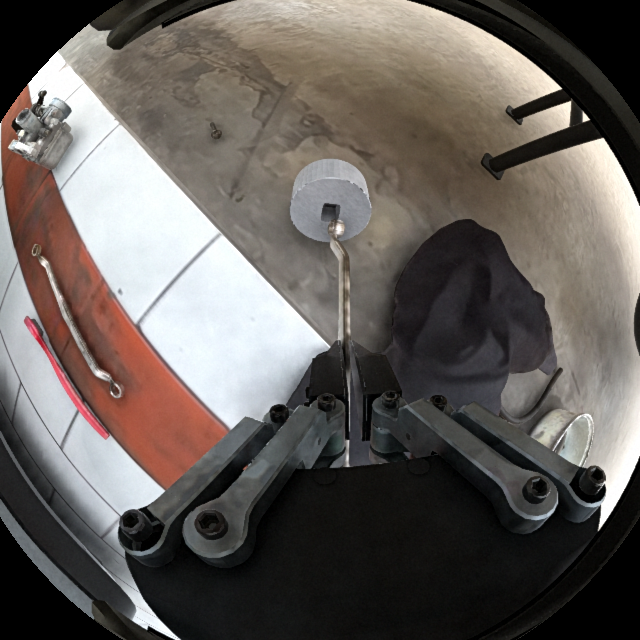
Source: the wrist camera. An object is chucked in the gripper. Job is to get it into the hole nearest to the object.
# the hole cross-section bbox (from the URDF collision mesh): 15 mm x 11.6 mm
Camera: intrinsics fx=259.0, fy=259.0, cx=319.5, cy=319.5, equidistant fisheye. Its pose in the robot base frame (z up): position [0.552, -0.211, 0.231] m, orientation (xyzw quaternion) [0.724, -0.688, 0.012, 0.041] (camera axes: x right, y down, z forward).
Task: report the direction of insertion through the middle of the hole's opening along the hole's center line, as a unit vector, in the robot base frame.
[0.84, -0.01, -0.54]
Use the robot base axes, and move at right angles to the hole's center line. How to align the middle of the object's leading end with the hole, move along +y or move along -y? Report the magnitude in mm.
2.9 mm +y
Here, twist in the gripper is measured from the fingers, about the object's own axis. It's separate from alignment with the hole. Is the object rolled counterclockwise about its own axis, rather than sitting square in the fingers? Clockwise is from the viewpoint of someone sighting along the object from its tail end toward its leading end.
no
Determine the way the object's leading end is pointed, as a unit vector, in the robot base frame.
[0.96, 0.02, -0.29]
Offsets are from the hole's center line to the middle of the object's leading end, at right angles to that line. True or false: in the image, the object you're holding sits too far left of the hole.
False
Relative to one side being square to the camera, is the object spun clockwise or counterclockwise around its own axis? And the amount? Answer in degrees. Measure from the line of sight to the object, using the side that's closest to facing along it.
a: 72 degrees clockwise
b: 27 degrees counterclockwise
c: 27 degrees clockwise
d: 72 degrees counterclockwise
c
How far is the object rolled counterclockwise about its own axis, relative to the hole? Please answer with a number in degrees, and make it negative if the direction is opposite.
-16
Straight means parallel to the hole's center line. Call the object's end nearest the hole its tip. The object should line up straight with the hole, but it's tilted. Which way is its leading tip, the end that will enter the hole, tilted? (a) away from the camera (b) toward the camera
b
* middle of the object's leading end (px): (335, 220)
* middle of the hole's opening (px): (330, 213)
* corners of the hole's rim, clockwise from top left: (323, 202), (341, 205), (337, 223), (320, 221)
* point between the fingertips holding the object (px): (344, 343)
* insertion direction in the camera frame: [0.02, -0.86, 0.50]
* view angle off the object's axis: 54 degrees
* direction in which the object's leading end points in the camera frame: [0.01, -0.97, 0.25]
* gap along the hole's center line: 8.7 mm
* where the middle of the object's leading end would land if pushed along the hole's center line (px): (335, 212)
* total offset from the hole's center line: 2.9 mm
